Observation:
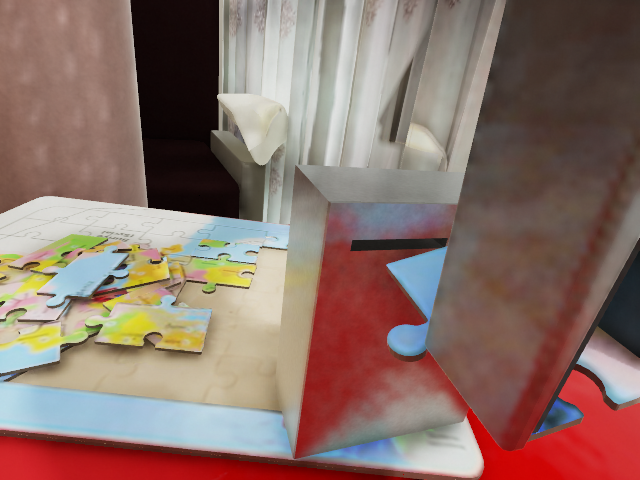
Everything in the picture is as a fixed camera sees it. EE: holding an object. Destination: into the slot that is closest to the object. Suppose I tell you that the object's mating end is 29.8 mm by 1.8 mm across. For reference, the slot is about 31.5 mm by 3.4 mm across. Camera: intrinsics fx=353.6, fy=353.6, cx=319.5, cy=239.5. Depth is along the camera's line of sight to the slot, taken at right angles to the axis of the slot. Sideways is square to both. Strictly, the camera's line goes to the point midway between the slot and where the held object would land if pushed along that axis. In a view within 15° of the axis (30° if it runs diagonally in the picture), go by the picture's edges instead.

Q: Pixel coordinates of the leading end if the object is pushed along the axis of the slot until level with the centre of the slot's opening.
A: (420, 239)
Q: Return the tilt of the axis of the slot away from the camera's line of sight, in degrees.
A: 41
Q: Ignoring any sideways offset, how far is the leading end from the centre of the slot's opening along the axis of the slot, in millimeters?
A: 7.4 mm
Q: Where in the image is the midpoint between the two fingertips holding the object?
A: (550, 373)
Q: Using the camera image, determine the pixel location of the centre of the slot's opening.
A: (401, 244)
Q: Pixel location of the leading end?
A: (435, 250)
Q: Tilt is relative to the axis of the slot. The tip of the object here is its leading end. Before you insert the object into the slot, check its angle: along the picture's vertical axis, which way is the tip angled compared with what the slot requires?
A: Up
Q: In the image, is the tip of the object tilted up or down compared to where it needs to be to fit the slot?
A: up
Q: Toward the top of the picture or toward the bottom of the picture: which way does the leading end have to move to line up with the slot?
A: Down
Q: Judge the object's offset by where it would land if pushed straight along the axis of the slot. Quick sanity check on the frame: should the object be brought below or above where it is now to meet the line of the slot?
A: Below
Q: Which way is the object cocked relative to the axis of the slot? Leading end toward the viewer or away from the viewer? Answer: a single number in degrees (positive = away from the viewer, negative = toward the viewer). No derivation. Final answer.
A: 0
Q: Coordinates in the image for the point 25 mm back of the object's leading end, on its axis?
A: (493, 310)
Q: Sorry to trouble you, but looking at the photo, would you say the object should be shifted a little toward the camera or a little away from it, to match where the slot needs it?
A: toward
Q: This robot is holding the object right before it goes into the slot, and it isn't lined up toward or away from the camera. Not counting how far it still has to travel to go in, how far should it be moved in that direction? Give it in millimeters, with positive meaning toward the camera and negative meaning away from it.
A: +4.1 mm
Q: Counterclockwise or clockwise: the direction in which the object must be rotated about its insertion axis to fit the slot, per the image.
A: clockwise
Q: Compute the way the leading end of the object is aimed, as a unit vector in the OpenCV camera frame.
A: [-0.23, -0.49, 0.84]
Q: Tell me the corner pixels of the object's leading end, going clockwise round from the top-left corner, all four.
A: (385, 260), (483, 235), (482, 240), (385, 266)
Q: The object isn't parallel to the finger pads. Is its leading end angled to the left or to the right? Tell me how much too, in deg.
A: 1 degree right
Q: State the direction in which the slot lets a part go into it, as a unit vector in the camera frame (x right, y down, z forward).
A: [-0.29, -0.44, 0.85]
